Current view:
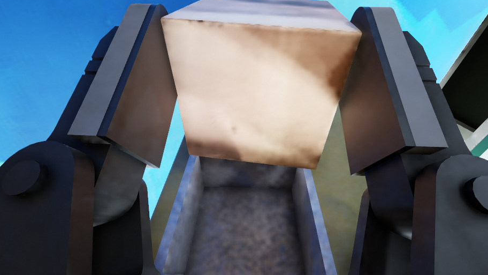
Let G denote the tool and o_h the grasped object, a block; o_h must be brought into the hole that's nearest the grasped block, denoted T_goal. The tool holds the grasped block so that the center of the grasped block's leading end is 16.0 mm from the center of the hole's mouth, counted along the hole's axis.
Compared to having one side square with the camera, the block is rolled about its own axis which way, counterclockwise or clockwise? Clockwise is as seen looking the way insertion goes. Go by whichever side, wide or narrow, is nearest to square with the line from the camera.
clockwise
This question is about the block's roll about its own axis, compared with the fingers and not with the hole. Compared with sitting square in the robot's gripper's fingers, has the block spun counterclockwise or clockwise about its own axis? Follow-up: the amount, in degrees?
clockwise, 4 degrees
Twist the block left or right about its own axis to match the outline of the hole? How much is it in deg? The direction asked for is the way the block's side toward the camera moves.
right, 6 degrees
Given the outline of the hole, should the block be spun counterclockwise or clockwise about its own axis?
counterclockwise
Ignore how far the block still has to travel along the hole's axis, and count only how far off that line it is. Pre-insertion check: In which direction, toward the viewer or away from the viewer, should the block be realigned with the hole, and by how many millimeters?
Toward the viewer, 29.8 mm
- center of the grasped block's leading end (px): (257, 123)
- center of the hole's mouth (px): (247, 200)
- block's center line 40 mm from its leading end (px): (263, 34)
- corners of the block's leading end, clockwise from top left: (219, 93), (305, 101), (316, 170), (188, 155)
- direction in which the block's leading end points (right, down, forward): [-0.04, 0.79, 0.61]
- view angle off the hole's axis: 31 degrees
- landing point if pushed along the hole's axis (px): (256, 147)
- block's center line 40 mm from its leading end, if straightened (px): (263, 34)
